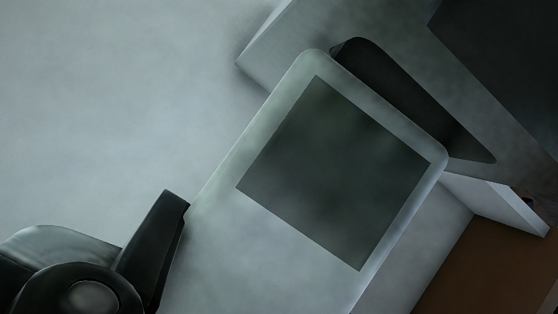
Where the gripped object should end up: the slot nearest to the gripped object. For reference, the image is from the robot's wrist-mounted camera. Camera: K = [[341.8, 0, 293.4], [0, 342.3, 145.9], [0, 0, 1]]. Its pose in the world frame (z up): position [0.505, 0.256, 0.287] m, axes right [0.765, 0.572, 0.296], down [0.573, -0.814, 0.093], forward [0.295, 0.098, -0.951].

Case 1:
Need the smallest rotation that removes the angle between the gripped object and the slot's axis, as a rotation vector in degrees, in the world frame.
[-1, 0, 0]

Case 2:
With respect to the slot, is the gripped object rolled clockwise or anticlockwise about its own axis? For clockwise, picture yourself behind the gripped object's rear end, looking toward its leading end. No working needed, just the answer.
Anticlockwise

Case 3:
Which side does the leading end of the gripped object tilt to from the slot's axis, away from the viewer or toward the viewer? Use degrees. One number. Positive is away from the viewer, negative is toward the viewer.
-1

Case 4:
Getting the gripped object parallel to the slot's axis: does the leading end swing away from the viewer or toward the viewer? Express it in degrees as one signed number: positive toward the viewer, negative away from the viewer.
-1

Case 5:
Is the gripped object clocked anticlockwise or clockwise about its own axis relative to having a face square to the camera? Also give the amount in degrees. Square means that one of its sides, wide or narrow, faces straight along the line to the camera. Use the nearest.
15° clockwise

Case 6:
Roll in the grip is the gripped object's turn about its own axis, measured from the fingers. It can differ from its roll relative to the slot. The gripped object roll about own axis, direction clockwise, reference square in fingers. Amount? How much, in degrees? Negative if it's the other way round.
-7

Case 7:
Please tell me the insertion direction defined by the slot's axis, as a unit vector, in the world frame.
[0.00, 1.00, 0.00]

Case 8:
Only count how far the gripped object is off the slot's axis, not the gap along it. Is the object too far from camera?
Yes

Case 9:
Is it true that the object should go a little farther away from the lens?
No

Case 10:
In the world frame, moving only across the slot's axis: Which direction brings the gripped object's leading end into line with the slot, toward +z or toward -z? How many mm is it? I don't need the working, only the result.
7.9 mm +z
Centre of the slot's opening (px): (410, 106)
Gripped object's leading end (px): (374, 102)
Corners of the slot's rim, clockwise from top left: (323, 51), (364, 32), (505, 166), (441, 155)
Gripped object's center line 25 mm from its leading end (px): (314, 188)
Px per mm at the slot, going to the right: 4.6
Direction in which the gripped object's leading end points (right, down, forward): [0.58, -0.81, 0.08]
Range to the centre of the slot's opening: 8.0 cm
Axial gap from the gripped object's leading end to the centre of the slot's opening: 1.8 mm
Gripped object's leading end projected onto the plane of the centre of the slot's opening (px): (378, 95)
